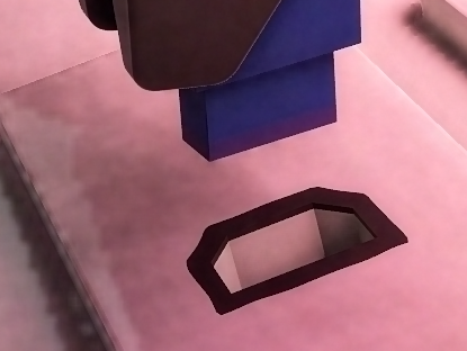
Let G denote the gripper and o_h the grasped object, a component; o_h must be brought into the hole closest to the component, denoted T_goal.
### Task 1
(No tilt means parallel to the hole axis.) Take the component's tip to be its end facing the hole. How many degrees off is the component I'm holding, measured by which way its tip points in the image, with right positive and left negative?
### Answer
-10°
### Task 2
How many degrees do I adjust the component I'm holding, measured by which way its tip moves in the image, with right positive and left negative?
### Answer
10°
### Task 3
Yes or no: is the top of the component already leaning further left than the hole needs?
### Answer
no
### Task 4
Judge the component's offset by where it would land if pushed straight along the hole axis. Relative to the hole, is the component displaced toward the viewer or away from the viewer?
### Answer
Away from the viewer
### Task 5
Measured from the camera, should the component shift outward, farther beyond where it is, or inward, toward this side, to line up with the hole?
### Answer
Inward
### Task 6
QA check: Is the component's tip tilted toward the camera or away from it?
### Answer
The tip is tilted 5° toward the camera.
